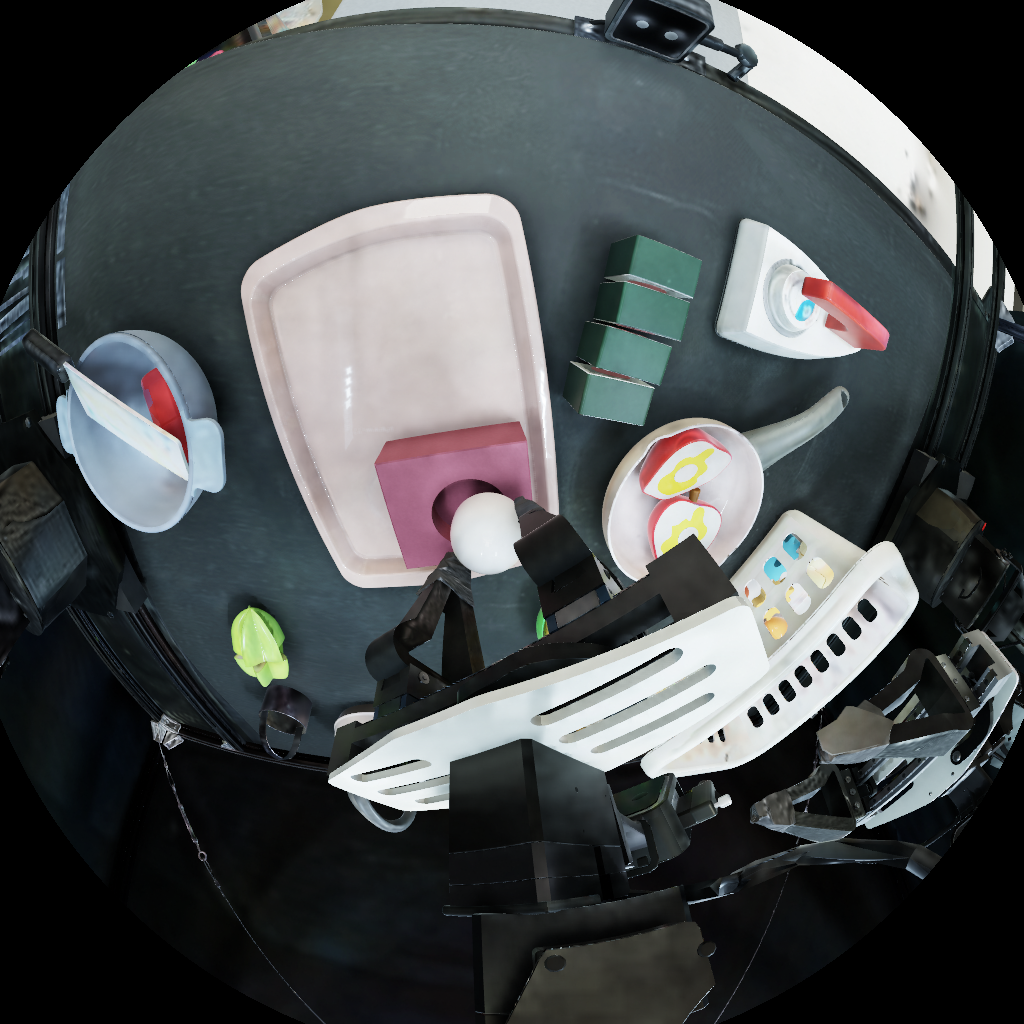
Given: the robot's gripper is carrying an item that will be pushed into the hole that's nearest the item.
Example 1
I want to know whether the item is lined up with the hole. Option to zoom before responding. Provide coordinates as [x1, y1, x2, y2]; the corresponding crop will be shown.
[410, 430, 600, 620]
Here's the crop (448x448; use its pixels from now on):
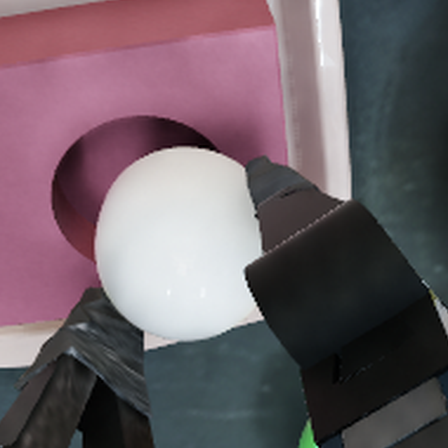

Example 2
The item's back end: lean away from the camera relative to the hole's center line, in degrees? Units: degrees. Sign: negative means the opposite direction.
-8

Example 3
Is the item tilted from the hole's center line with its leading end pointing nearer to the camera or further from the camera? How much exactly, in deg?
8° further

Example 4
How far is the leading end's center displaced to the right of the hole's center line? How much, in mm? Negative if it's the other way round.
9.5

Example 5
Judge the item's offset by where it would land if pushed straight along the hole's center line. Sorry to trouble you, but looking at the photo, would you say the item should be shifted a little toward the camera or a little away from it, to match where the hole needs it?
toward

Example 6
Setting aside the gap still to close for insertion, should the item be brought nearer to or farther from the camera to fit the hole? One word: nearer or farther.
nearer

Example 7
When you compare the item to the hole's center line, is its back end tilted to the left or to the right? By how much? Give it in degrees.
7° left

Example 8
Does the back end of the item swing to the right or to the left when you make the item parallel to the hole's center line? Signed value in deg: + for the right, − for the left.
7
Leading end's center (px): [189, 228]
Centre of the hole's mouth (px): [143, 199]
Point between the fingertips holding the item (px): [193, 241]
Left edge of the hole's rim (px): [51, 204]
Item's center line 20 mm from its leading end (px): [182, 272]
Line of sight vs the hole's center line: 32°
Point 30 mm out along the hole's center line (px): [145, 280]
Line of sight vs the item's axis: 26°
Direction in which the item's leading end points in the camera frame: [0.02, -0.40, 0.92]
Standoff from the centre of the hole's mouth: 6.6 mm
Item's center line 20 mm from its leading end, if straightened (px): [194, 284]
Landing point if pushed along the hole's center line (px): [187, 212]
